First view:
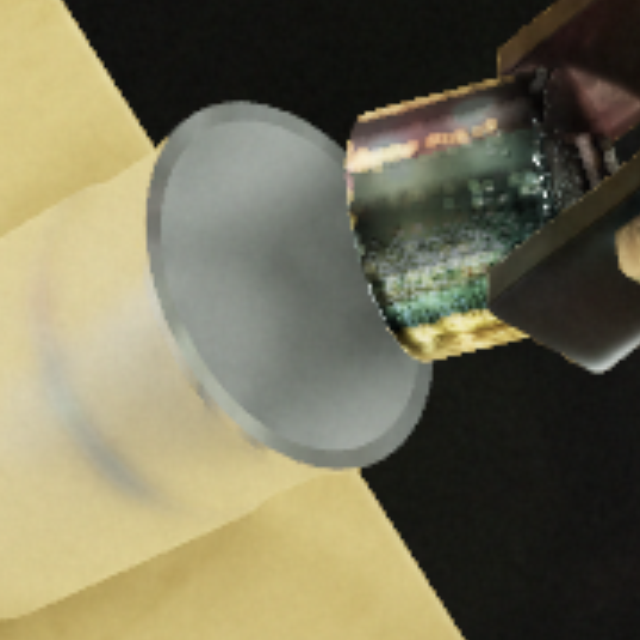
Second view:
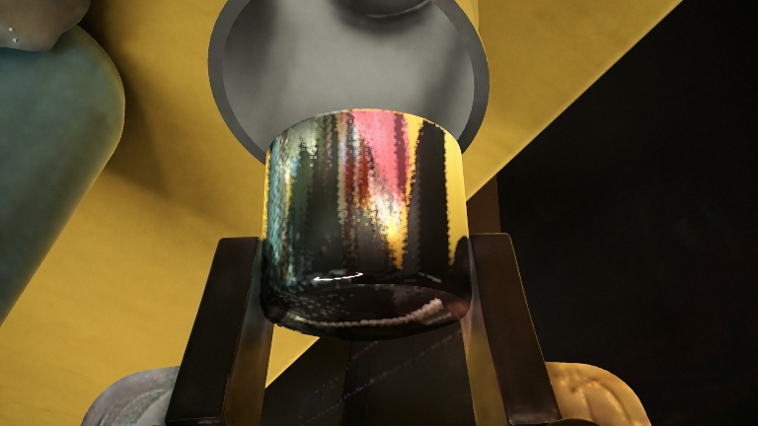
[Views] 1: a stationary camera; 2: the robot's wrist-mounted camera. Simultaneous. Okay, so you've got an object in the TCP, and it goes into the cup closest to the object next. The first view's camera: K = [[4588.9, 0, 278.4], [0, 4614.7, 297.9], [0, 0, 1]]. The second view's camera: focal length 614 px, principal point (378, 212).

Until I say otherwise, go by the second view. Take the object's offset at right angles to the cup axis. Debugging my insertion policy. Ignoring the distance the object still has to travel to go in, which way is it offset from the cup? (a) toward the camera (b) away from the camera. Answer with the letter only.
b

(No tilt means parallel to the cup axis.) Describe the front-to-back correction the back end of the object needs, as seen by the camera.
Leaning toward the camera

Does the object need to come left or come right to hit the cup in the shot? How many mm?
Left, 5.9 mm

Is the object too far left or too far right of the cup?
right

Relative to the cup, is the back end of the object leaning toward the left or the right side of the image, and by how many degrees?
Toward the right side, 10 degrees
